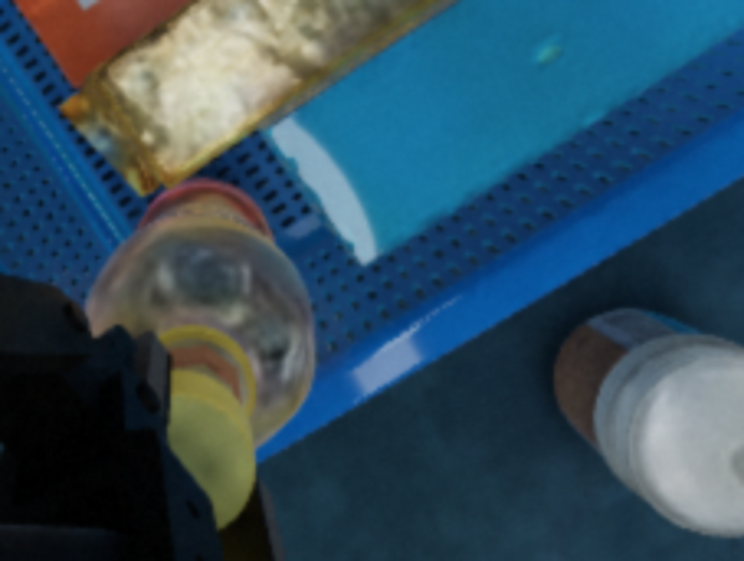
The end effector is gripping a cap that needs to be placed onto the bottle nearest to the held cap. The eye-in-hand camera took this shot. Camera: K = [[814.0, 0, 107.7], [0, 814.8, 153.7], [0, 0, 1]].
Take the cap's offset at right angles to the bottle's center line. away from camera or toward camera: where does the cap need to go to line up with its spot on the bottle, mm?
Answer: away from camera, 1.6 mm

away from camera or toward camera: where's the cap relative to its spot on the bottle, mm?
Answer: toward camera, 1.6 mm

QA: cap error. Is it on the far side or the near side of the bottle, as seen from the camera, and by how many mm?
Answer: Near side, 1.6 mm

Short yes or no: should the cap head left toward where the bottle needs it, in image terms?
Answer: No

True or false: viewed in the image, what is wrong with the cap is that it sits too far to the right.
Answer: False

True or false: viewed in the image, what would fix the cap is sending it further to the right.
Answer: True
